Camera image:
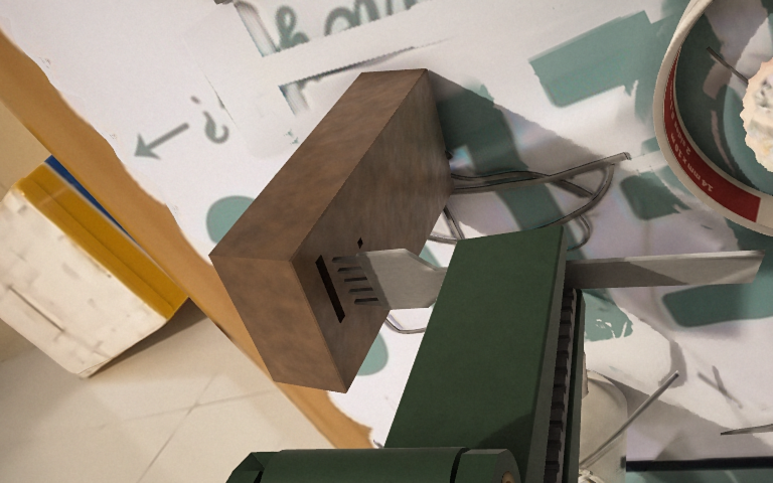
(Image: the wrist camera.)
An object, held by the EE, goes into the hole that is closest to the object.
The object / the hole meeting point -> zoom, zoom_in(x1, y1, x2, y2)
zoom_in(280, 170, 490, 380)
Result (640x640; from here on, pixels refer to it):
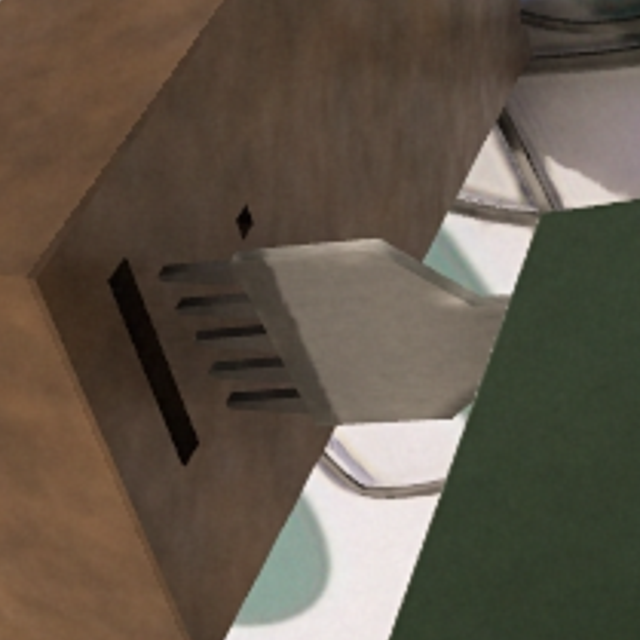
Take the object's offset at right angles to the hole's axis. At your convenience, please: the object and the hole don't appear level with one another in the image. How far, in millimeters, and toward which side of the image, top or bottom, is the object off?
Toward the top, 2 mm
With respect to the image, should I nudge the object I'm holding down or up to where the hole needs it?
down
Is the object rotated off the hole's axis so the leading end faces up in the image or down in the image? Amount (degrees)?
6° down
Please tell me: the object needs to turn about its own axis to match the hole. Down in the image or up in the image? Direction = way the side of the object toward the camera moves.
up
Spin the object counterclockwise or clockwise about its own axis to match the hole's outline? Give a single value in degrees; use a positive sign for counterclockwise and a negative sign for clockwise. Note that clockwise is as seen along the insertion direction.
-3
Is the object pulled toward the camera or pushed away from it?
pushed
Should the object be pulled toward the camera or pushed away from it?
pulled
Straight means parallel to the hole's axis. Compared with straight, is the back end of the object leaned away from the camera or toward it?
Toward the camera
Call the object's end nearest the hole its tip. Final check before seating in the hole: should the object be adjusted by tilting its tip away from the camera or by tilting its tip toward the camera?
It should be adjusted by tilting its tip 5° toward the camera.
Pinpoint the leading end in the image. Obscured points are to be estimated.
[193, 339]
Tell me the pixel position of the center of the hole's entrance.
[155, 365]
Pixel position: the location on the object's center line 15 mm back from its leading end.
[349, 333]
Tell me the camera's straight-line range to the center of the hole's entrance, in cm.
17.6 cm
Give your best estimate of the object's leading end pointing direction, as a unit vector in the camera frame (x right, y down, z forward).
[-0.86, 0.06, 0.51]
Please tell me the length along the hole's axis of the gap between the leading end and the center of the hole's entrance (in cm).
0.2
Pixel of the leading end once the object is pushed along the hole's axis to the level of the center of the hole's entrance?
[177, 337]
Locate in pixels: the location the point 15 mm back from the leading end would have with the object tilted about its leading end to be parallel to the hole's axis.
[356, 353]
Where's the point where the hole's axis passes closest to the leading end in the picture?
[171, 367]
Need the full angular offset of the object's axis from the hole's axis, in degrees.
8
